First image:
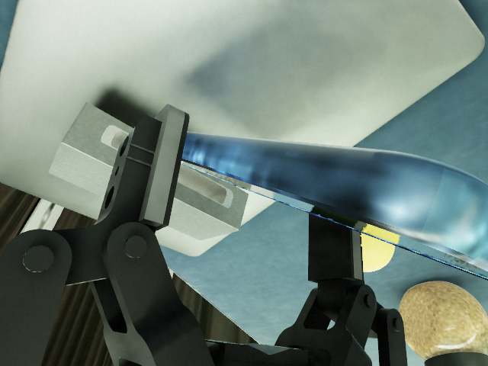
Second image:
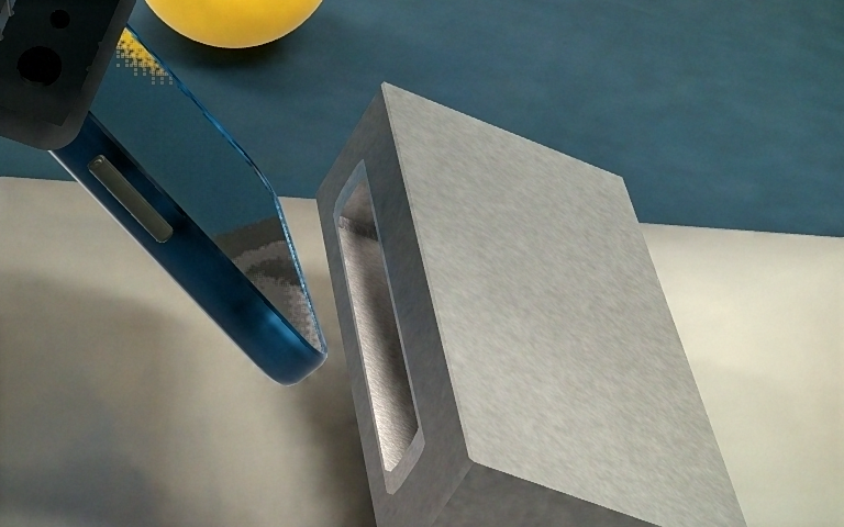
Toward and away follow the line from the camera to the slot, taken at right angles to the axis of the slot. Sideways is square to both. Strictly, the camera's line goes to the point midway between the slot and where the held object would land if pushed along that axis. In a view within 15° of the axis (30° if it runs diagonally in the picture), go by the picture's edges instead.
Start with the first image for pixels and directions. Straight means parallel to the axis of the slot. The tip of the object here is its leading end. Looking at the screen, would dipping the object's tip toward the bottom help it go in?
Yes
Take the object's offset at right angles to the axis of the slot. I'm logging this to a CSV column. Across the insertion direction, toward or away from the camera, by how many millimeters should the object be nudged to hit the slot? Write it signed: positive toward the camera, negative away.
4.1
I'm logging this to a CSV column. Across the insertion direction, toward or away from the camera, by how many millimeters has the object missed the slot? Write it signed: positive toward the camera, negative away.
-4.1
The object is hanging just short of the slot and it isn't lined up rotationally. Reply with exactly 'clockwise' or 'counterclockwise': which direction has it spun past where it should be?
counterclockwise
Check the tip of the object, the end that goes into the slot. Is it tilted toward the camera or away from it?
Away from it
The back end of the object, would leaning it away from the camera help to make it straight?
Yes
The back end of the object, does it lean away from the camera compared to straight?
No
